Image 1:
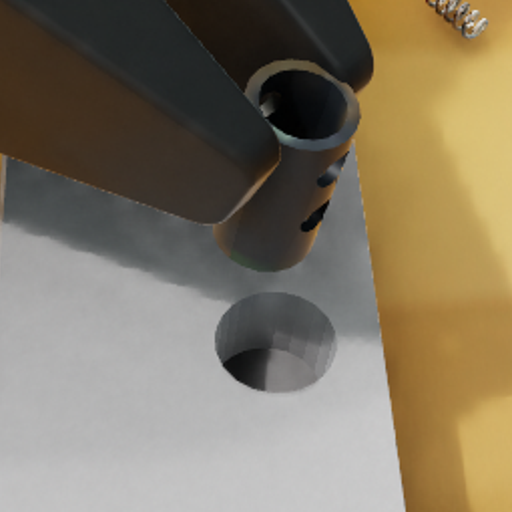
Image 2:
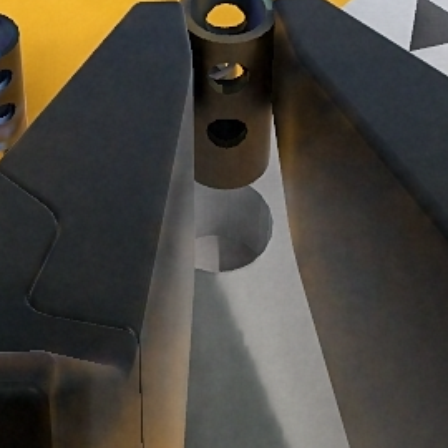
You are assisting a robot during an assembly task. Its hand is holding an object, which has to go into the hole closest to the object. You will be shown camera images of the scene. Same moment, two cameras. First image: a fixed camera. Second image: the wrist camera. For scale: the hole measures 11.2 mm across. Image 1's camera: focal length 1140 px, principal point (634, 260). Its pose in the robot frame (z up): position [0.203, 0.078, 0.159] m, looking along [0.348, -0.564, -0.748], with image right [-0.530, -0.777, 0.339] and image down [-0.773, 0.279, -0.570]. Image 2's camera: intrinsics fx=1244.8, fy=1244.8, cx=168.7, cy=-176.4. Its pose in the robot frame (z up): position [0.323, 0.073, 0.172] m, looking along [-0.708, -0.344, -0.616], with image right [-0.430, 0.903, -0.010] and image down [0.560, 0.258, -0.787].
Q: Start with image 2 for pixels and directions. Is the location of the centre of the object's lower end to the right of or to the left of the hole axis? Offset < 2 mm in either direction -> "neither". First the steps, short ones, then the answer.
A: Lower end at (224, 157), hole at (217, 222)
Gap along the axis ≈ 15.0 mm
Pushed straight in, it lands at (221, 250)
Its miss has a component of 4.8 px to the right
Scale that way ≈ 9.88 px/mm
Offset = 4.8 / 9.88 = 0.5 mm
=> neither
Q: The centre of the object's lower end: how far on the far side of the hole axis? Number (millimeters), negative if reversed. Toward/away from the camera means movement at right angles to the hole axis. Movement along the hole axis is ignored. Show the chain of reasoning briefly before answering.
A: Image 2: lower end at (224, 157), hole at (217, 222)
Image 1: lower end at (263, 231), hole at (276, 341)
Let g be the gap along the axis, d the offset away from image 2's camera, and s the offset to the right in image 2
s ≈ 0.5 mm
In image 2 it looks 5.8 mm out along the axis: 0.56 g + 0.83 d = 5.8
In image 1 it looks 9.0 mm out along the axis: 0.52 g - 0.48 d - 0.7 s = 9.0
Solving: g = 15.1 mm, d = -3.2 mm
=> -3.2
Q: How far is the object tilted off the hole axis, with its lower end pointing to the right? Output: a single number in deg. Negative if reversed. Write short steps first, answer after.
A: Lower end at (224, 157)
10 mm back along its center line: (226, 78)
If it were straight, that would be at (226, 86)
The difference has a component of 0.3 px to the left
At about 11.34 px/mm, that's 0.3 / 11.34 = 0.0 mm
Its tail end leans asin(0.0 / 10) = 0° that way
=> 0
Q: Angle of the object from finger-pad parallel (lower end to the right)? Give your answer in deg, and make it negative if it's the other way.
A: 0
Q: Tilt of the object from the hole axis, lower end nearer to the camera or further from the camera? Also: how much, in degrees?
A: 6° nearer
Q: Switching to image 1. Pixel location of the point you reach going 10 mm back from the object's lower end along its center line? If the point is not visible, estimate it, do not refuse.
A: (284, 165)
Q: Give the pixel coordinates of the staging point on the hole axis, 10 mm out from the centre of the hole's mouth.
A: (288, 283)
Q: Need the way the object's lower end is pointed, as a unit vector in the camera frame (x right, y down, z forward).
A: [-0.41, 0.51, 0.75]
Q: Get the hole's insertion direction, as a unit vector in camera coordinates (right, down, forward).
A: [-0.34, 0.57, 0.75]
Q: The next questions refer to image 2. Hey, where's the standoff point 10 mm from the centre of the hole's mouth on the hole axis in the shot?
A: (219, 161)
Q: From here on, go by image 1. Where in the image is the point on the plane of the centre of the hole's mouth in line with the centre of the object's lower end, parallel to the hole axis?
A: (248, 323)
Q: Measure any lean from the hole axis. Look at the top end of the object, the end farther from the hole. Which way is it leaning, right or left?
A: Right
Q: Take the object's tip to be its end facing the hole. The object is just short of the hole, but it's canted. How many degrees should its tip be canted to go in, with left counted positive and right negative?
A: -5°
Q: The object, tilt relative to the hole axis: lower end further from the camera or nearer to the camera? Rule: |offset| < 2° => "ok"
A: further
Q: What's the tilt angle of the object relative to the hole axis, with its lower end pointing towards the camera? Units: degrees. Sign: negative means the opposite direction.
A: -3
